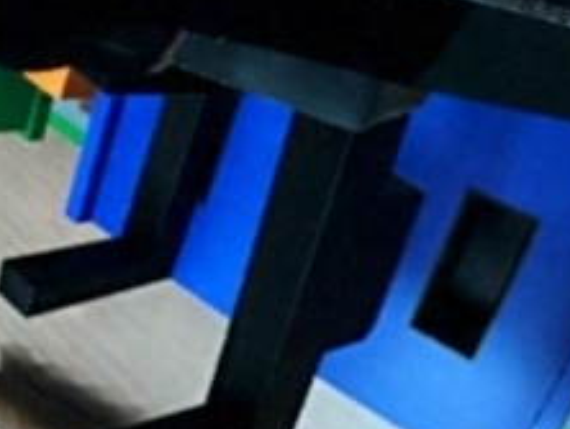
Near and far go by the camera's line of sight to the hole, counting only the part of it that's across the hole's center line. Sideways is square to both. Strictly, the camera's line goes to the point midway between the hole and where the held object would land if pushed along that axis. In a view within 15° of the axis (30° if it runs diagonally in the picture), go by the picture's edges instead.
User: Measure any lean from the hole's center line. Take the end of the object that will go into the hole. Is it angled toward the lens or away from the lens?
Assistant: Toward the lens
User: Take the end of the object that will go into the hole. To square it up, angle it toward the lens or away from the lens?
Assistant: Away from the lens
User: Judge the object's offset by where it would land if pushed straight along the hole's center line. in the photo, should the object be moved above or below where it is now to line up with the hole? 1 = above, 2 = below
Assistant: 2
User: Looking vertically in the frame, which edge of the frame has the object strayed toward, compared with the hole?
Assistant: The top edge
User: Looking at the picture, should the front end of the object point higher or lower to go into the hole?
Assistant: higher
